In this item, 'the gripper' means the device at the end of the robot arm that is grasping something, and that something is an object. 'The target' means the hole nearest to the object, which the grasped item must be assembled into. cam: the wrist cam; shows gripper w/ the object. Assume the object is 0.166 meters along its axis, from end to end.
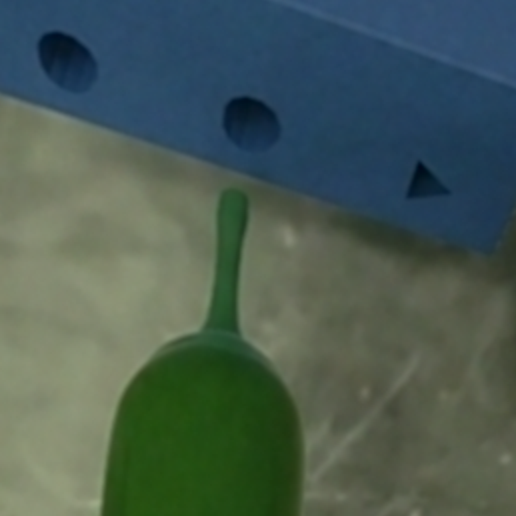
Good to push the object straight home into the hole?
Not yet. Swing the object's tail end 9° to the left, pivoting on its leading end. Shift the object 4 mm nearer to the camera. Then slide it straight in.
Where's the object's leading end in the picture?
(233, 198)
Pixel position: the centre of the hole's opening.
(251, 125)
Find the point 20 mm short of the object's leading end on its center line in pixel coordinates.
(223, 328)
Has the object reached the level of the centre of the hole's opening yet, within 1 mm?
No
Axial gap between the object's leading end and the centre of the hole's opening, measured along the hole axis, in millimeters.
9 mm
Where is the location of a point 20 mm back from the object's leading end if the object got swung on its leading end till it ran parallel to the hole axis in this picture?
(202, 322)
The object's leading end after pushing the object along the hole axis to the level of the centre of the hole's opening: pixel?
(247, 146)
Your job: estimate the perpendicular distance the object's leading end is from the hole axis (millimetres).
4
